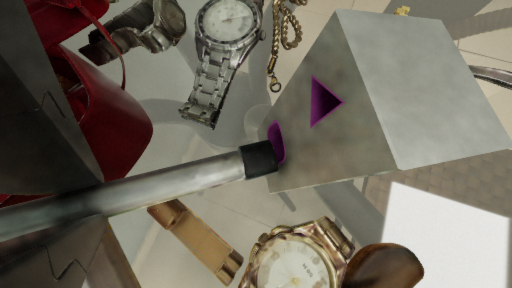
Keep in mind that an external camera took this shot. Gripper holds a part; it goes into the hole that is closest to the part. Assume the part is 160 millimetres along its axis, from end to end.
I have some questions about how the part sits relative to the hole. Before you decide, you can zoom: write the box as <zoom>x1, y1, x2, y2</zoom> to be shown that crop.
<zoom>150, 40, 340, 230</zoom>
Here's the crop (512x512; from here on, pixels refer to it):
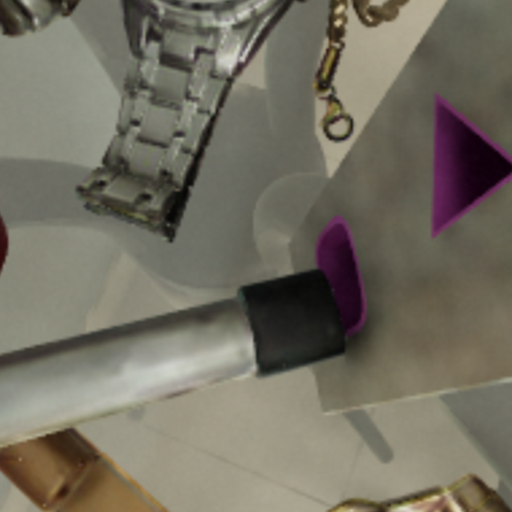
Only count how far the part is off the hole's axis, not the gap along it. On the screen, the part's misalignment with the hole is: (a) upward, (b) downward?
(b) downward
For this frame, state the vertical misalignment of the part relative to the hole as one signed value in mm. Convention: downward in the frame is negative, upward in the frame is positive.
-5 mm
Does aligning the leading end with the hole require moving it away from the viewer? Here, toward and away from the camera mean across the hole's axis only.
No
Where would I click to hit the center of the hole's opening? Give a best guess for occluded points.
(338, 279)
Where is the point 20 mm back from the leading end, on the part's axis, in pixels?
(211, 344)
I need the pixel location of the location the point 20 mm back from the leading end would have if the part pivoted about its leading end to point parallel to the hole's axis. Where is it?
(209, 329)
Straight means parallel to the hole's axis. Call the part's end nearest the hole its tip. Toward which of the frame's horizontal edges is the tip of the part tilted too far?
Toward the top edge
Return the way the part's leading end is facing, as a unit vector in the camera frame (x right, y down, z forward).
[0.95, -0.23, 0.23]
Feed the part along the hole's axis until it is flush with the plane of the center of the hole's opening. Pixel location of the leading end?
(333, 312)
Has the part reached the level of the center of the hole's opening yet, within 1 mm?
Yes
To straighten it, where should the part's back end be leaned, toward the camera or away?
It should be leaned toward the camera.
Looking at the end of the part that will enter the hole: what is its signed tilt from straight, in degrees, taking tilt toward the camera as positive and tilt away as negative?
3°
